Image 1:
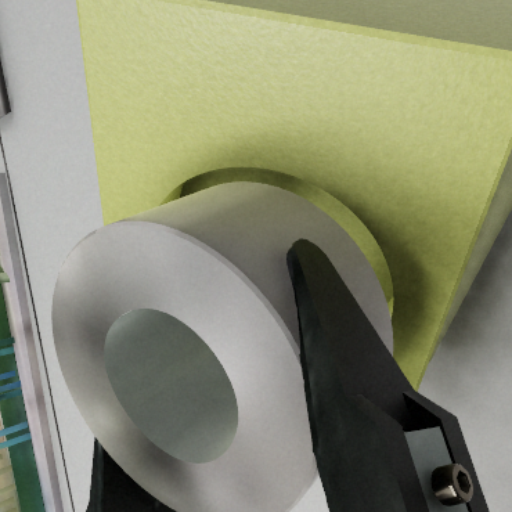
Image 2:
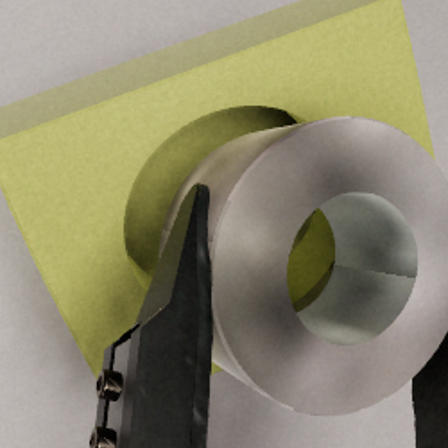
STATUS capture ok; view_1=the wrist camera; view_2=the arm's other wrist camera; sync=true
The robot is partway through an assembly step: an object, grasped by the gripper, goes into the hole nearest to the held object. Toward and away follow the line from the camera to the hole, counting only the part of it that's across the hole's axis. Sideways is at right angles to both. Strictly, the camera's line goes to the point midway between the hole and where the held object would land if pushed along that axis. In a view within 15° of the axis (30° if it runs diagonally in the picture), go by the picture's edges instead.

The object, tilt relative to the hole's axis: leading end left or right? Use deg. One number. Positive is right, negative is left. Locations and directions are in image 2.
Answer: -16
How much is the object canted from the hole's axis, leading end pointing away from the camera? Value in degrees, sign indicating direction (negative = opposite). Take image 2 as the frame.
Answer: 10
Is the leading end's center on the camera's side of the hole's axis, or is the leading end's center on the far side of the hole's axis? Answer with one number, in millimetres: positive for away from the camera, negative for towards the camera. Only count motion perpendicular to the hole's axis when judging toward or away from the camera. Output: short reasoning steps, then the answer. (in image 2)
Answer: Image 2: leading end at (280, 254), hole at (243, 222)
Image 1: leading end at (260, 322), hole at (262, 287)
Let g be the gap along the axis, d the offset away from image 2's camera, and s the offset to the right in image 2
s ≈ 1.2 mm
In image 2 it looks 12.1 mm out along the axis: 0.5 g + 0.87 d - 0.01 s = 12.1
In image 1 it looks 7.0 mm out along the axis: 0.66 g - 0.47 d - 0.58 s = 7.0
Solving: g = 15.3 mm, d = 5.1 mm
Answer: 5.1
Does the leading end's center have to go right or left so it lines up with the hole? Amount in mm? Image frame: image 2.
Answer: left, 1.2 mm
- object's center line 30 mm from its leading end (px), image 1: (175, 382)
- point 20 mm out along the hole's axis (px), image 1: (234, 339)
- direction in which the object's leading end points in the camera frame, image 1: [0.56, -0.40, 0.73]
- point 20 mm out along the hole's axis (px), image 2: (272, 253)
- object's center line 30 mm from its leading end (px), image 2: (349, 267)
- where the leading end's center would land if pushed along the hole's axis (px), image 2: (258, 231)
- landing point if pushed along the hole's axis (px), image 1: (280, 282)
